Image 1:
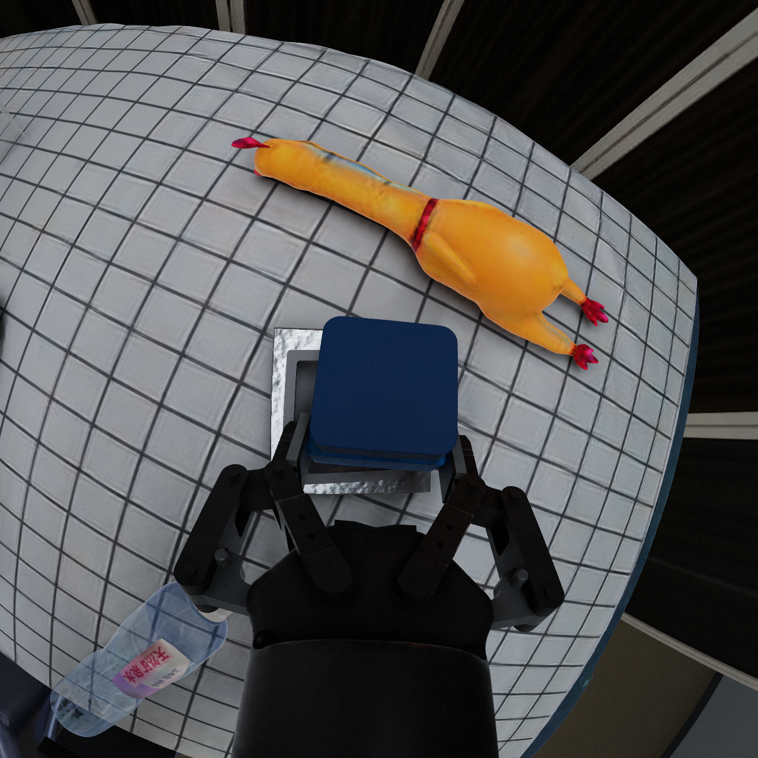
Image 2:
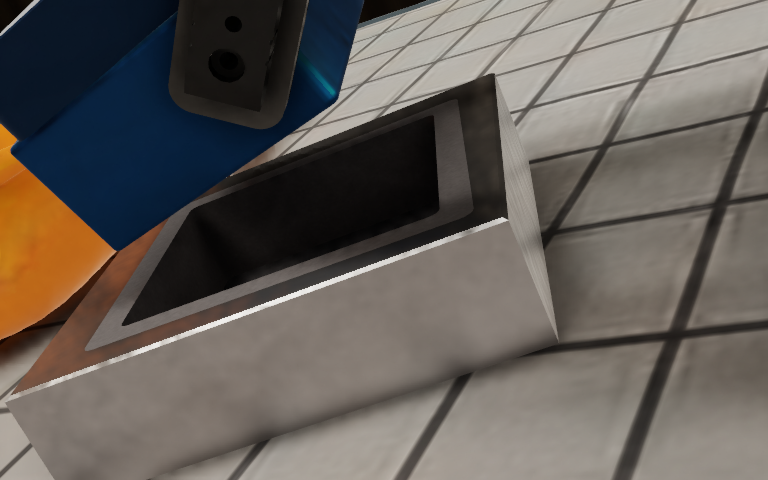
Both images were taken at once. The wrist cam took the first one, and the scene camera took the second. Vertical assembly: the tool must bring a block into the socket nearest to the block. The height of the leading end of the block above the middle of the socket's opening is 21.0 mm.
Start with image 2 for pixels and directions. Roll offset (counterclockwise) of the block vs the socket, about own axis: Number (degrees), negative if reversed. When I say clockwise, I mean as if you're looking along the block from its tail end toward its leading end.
-8

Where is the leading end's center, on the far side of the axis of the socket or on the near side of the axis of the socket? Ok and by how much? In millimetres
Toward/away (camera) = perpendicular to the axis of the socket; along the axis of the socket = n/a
16 mm to the far side

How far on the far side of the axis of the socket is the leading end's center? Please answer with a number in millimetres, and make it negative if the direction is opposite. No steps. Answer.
16

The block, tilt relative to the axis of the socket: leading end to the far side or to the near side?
far side

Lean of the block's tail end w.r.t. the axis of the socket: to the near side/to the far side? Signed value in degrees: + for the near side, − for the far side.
3

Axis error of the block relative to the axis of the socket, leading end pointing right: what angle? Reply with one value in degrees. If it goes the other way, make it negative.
17

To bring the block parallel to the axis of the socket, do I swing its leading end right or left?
left

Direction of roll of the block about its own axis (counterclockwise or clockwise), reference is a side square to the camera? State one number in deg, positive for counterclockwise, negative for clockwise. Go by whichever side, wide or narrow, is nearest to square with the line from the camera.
-29
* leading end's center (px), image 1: (380, 411)
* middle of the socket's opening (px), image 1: (349, 417)
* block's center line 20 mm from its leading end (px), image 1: (382, 401)
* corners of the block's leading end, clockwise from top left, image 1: (332, 349), (441, 364), (431, 477), (313, 462)
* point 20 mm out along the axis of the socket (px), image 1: (353, 417)
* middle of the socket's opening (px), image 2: (294, 210)
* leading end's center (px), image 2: (250, 114)
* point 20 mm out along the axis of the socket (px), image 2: (255, 131)
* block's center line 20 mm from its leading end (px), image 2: (190, 49)
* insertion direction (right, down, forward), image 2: [0.39, 0.86, 0.34]
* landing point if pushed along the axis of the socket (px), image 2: (289, 192)
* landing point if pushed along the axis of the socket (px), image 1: (373, 411)

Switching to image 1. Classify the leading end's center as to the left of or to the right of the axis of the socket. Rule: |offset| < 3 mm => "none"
right

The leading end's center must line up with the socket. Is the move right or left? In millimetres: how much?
15 mm left
